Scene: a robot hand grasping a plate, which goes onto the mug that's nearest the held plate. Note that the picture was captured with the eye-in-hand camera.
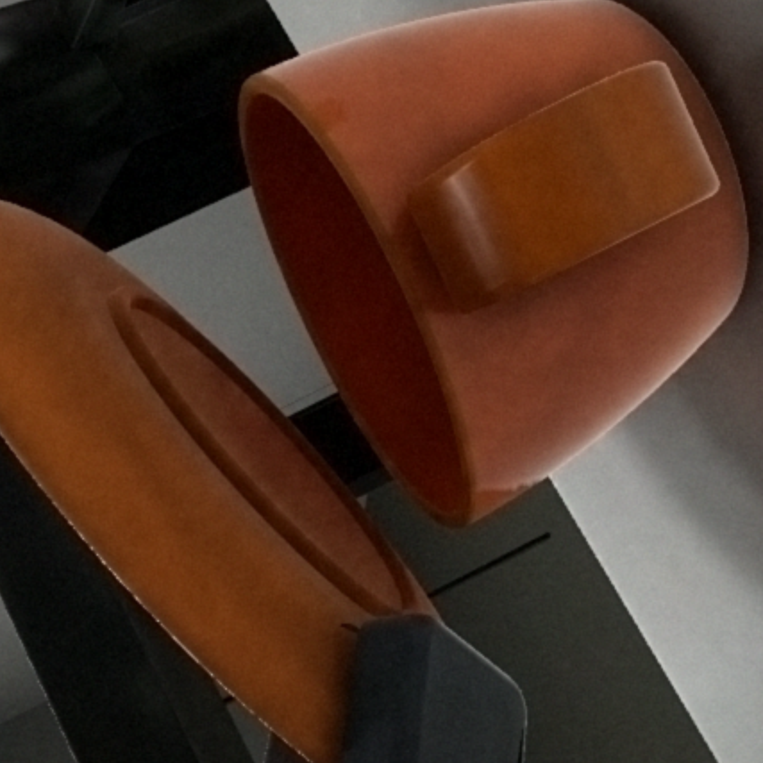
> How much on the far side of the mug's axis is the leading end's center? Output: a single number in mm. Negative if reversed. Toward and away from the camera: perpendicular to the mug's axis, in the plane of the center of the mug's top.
-3.0
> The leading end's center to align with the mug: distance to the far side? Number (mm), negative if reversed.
+3.0
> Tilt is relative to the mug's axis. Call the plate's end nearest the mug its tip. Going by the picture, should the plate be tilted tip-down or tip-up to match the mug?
tip-down
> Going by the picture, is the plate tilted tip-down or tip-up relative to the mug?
tip-up
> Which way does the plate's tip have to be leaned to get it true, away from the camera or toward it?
Away
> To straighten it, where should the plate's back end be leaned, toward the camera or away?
It should be leaned toward the camera.
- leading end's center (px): (277, 449)
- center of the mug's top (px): (346, 313)
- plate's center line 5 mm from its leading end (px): (246, 477)
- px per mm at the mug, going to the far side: 1.8
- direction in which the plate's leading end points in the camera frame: [0.73, -0.65, -0.21]
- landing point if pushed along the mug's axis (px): (390, 393)
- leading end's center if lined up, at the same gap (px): (234, 368)
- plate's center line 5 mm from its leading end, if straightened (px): (239, 468)
